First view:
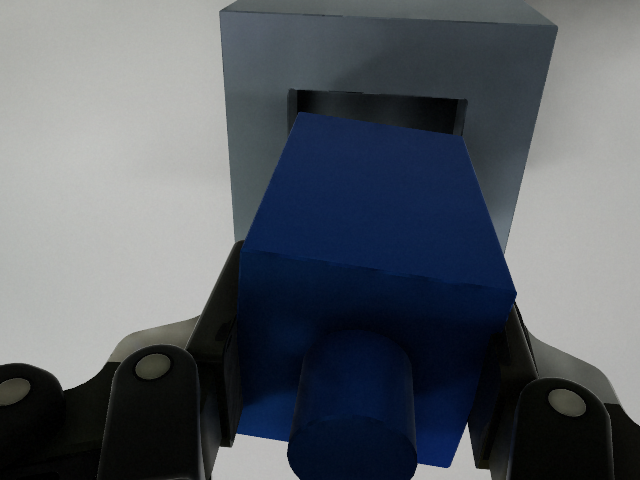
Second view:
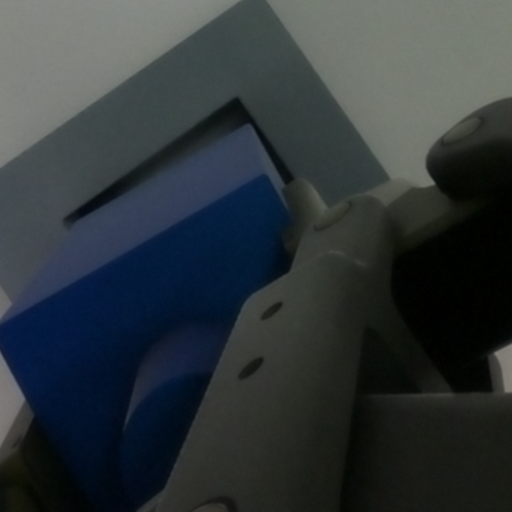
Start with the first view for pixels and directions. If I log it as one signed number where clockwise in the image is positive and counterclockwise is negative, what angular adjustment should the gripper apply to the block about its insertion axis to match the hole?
-6°

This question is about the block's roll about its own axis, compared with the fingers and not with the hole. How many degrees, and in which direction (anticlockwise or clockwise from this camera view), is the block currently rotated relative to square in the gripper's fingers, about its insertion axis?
6°, clockwise
